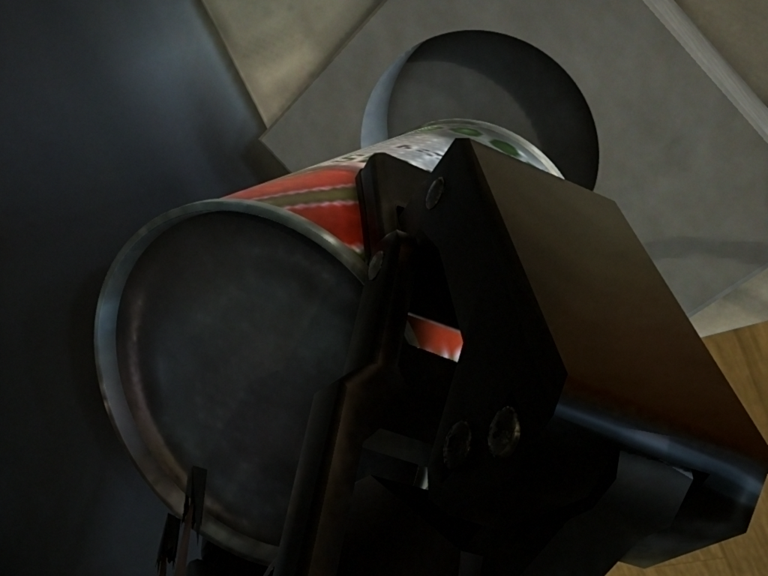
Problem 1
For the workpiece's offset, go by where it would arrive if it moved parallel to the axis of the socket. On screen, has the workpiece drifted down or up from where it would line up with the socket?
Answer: Down

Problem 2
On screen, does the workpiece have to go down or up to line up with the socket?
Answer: Up

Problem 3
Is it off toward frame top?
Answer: No

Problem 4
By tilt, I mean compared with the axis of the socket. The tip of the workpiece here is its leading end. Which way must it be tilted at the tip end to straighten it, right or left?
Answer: left

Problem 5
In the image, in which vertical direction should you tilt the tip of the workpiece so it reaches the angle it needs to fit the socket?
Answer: Up

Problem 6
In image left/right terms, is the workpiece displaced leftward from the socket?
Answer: No

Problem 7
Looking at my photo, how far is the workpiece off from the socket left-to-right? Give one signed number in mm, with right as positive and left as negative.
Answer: +3 mm

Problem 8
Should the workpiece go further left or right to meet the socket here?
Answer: left
